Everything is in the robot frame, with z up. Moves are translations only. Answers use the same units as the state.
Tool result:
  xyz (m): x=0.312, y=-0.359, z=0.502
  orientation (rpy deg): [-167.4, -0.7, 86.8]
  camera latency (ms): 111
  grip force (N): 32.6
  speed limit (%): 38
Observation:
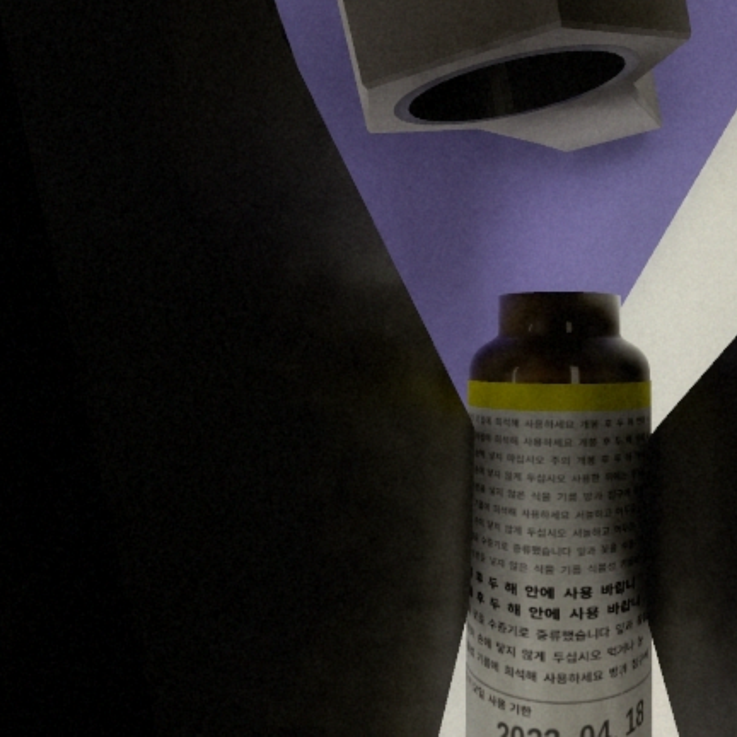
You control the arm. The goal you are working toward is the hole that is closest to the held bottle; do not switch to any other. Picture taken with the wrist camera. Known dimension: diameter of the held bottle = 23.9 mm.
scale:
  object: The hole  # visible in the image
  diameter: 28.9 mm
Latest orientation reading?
[-167.4, -0.7, 86.8]
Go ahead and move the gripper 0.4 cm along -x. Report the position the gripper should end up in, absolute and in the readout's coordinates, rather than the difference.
x=0.308, y=-0.359, z=0.502
